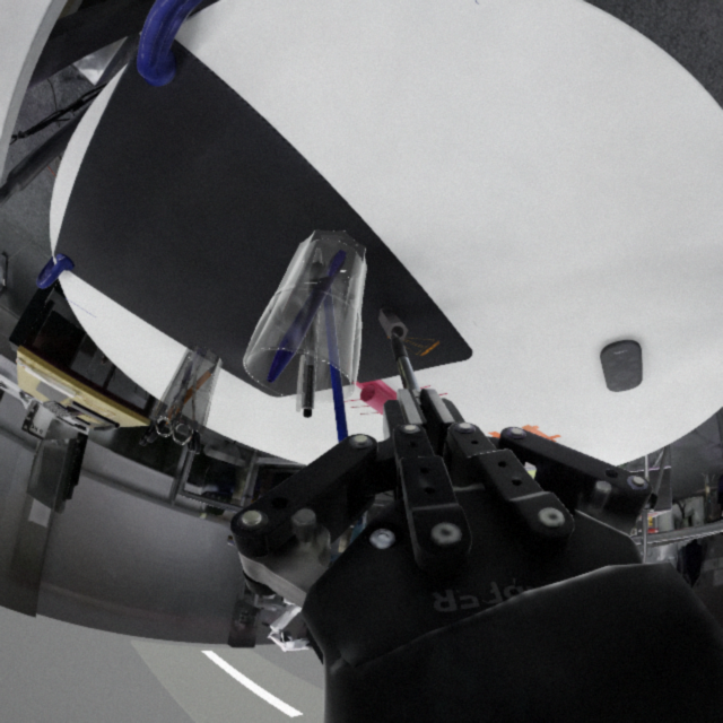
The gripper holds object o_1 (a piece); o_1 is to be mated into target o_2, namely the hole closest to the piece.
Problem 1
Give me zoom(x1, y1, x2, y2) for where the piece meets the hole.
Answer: zoom(310, 300, 430, 420)
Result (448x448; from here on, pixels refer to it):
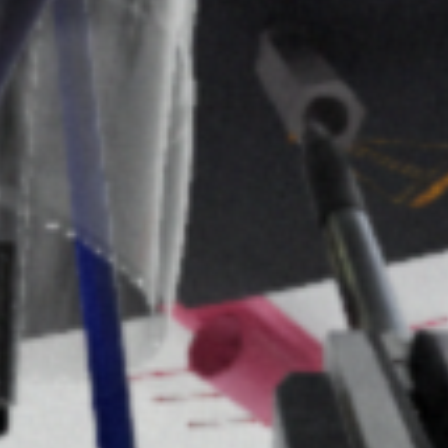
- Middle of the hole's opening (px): [325, 118]
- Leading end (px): [310, 124]
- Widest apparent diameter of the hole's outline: 47 px
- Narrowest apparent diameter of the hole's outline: 45 px
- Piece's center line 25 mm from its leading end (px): [321, 156]
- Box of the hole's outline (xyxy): [302, 95, 349, 141]
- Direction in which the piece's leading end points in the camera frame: [0.00, -0.33, 0.95]
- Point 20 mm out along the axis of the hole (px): [341, 141]
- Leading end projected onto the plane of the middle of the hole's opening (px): [302, 110]

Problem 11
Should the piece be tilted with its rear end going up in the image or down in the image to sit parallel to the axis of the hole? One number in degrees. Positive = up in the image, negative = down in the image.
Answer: 0

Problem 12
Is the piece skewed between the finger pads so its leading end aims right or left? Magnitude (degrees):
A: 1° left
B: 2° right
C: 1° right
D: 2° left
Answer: B

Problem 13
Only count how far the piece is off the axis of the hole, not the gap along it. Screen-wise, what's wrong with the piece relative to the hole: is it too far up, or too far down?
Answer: It's too far up on the screen.
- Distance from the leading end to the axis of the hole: 6 mm
